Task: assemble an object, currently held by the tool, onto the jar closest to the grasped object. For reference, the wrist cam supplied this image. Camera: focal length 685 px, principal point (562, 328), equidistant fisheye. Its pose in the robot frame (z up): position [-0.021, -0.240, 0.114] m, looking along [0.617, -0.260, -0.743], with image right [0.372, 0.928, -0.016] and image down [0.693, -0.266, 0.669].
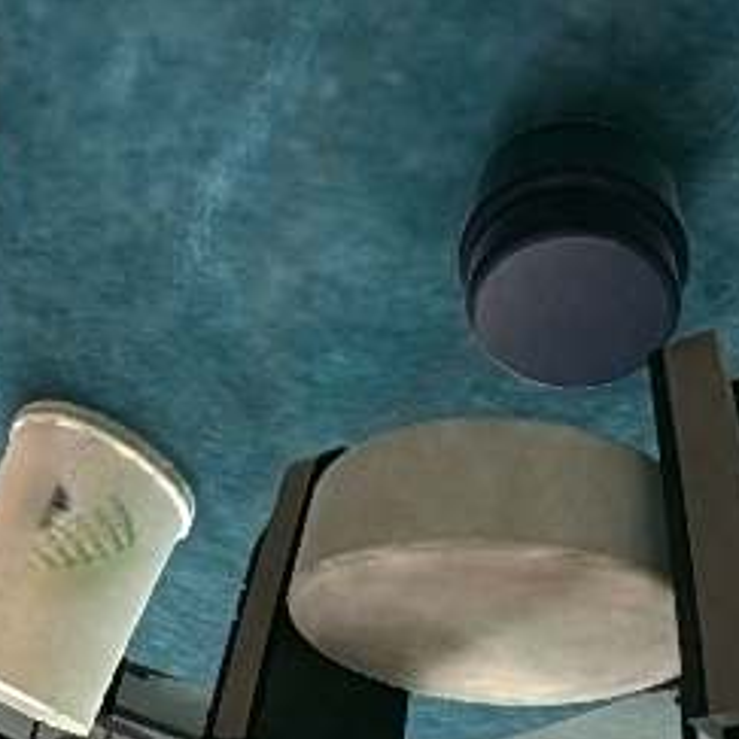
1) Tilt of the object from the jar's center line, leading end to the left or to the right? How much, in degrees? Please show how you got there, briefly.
Leading end at (506, 537)
10 mm back along its center line: (500, 626)
If it were straight, that would be at (499, 626)
The difference has a component of 1.0 px to the right
At about 10.54 px/mm, that's 1.0 / 10.54 = 0.1 mm
Its tail end leans asin(0.1 / 10) = 1° that way, so its leading end points to the left
Final answer: 1° left
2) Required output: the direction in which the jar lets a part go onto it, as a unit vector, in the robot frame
[0.00, 0.00, -1.00]
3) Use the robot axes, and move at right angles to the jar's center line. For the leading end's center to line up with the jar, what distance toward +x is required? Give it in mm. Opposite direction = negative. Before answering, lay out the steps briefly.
Move to the right ≈ 7.2 mm, along [0.41, 0.91, 0.00]
Move further from the camera ≈ 9.1 mm, along [0.91, -0.41, 0.00]
x: 7.2 × 0.41 + 9.1 × 0.91 = 11.2 mm
Final answer: +11.2
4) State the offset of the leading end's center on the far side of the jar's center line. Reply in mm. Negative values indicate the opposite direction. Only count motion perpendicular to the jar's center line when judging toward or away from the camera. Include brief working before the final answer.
Leading end at (506, 537), jar at (573, 319)
Gap along the axis ≈ 44.7 mm
Pushed straight on, it lands at (528, 271)
Its miss has a component of 46.0 px nearer to the camera
Scale that way ≈ 5.07 px/mm
Offset = 46.0 / 5.07 = 9.1 mm
Final answer: -9.1
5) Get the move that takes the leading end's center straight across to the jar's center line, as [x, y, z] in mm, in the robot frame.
[11.2, 2.8, 0.0]
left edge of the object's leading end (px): (318, 524)
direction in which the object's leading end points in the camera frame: [0.01, -0.68, 0.74]
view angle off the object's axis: 60°
